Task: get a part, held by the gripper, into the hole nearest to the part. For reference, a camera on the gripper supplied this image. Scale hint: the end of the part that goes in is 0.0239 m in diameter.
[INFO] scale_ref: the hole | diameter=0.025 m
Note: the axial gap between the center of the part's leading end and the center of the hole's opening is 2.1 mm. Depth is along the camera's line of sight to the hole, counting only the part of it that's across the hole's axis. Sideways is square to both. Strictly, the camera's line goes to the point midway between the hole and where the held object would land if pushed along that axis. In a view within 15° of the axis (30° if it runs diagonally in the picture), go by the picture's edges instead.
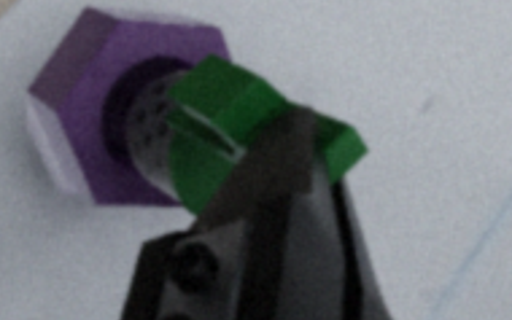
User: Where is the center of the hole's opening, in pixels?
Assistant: x=159, y=117
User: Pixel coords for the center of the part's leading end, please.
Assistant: x=172, y=123
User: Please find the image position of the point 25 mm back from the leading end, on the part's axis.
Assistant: x=231, y=155
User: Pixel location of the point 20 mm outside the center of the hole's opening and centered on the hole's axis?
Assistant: x=203, y=143
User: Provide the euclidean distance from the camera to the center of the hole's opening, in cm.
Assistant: 20.5 cm
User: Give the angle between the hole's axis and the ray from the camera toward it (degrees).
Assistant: 28
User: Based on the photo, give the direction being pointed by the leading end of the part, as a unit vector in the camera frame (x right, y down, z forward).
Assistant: [-0.41, -0.25, 0.88]
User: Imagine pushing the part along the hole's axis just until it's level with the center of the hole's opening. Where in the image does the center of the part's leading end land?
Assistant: x=168, y=121
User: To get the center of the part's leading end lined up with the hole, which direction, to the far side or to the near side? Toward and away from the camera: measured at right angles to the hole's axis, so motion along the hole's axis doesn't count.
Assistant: near side
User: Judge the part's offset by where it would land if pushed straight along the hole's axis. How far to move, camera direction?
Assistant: 2.1 mm toward the camera.
